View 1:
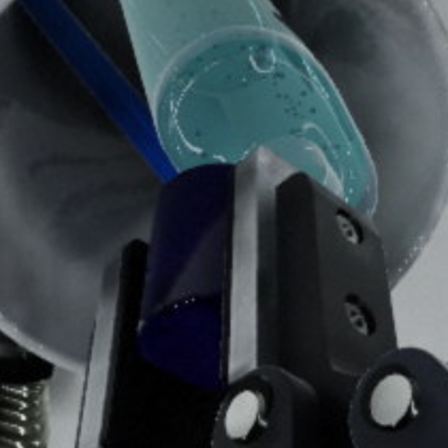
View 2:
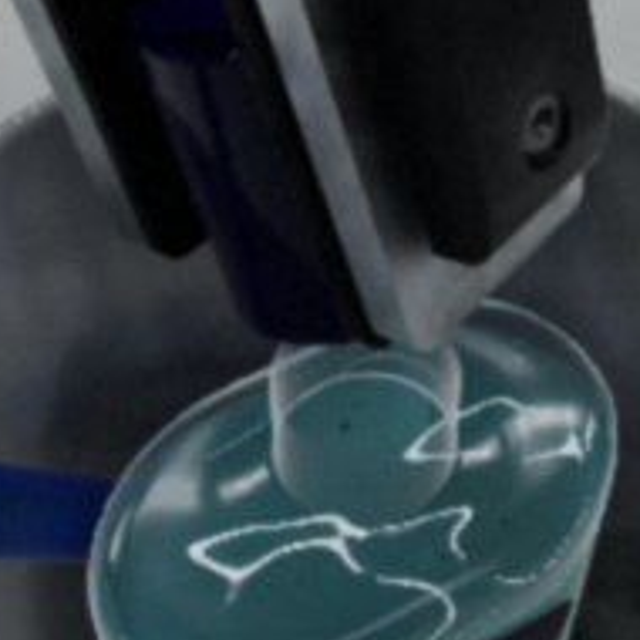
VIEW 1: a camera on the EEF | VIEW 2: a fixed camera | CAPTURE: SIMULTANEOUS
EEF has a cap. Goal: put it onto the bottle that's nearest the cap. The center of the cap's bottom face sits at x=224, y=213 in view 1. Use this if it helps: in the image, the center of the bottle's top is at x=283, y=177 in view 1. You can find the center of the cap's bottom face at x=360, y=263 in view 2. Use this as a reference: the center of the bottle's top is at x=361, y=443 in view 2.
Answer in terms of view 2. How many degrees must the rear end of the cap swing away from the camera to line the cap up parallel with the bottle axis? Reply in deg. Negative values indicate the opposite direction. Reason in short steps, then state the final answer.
If it were straight, the cap would be seen about 43° from end-on
It's seen about 56° from end-on
Its rear end leans 56 - 43 = 13° farther from the camera, so its leading end points closer to the camera
Final answer: -13
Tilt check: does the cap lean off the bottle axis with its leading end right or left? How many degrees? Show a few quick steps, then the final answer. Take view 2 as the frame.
Leading end at x=360, y=263
10 mm back along its center line: x=331, y=165
If it were straight, that would be at x=360, y=178
The difference has a component of 29.5 px left
At about 12.47 px/mm, that's 29.5 / 12.47 = 2.4 mm
Its rear end leans asin(2.4 / 10) = 14° that way, so its leading end points right
Final answer: right, 14 degrees
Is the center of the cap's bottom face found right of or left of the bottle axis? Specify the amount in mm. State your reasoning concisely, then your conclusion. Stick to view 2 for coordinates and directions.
Leading end at x=360, y=263, bottle at x=361, y=443
Gap along the axis ≈ 9.5 mm
Pushed straight on, it lands at x=361, y=335
Its miss has a component of 0.3 px left
Scale that way ≈ 11.48 px/mm
Offset = 0.3 / 11.48 = 0.0 mm
Final answer: 0.0 mm
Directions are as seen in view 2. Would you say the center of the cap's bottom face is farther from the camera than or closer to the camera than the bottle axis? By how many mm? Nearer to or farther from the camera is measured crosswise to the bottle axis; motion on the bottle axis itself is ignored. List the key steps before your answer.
View 2: leading end at x=360, y=263, bottle at x=361, y=443
View 1: leading end at x=224, y=213, bottle at x=283, y=177
Let g be the gap along the axis, d the offset away from view 2's camera, and s the offset to the right in view 2
s ≈ 0.0 mm
In view 2 it looks 15.3 mm out along the axis: 0.58 g + 0.82 d = 15.3
In view 1 it looks 1.0 mm out along the axis: 0.54 g - 0.35 d - 0.77 s = 1.0
Solving: g = 9.6 mm, d = 11.9 mm
Final answer: farther, 11.9 mm
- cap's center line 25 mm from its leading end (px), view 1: x=219, y=340
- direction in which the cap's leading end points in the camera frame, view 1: [0.00, -0.75, 0.67]
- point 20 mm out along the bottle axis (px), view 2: x=361, y=285
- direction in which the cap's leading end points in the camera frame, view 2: [0.17, 0.81, 0.56]
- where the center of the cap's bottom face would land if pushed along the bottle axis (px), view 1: x=214, y=184
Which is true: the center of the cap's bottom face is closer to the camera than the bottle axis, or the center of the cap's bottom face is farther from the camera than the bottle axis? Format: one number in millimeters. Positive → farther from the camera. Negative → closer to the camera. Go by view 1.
-4.1
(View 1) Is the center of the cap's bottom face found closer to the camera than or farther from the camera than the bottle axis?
closer
